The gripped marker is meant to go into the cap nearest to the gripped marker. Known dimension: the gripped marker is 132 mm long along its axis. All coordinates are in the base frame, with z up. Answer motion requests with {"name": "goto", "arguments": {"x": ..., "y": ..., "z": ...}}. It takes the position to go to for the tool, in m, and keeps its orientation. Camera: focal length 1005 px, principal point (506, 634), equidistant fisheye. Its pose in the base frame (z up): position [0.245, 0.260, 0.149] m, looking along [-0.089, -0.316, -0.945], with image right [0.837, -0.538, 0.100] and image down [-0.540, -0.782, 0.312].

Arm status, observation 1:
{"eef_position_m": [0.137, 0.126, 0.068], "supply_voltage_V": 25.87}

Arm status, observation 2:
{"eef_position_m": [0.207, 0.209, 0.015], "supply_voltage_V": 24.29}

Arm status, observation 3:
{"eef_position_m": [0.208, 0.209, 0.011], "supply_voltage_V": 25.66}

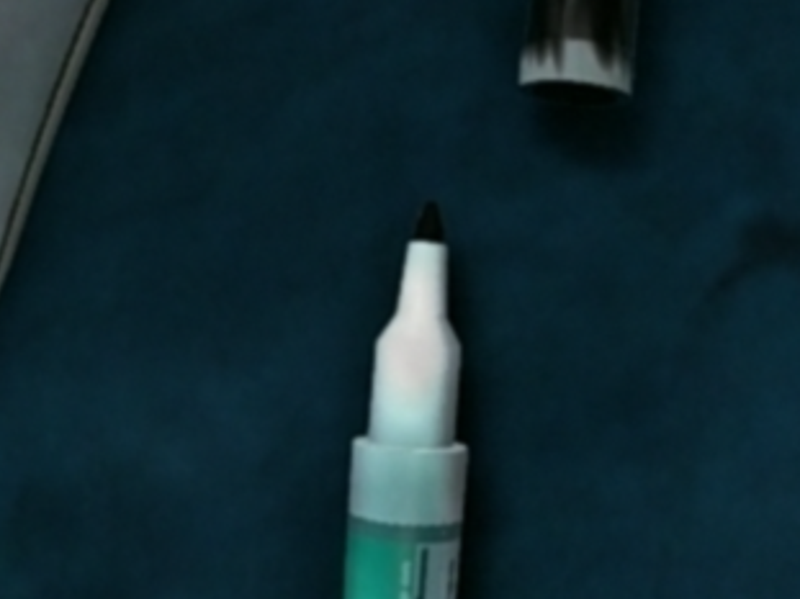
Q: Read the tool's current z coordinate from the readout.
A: 0.011 m

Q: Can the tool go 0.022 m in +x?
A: {"name": "goto", "arguments": {"x": 0.230, "y": 0.209, "z": 0.011}}

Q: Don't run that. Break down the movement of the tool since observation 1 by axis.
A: [0.071, 0.083, -0.057]
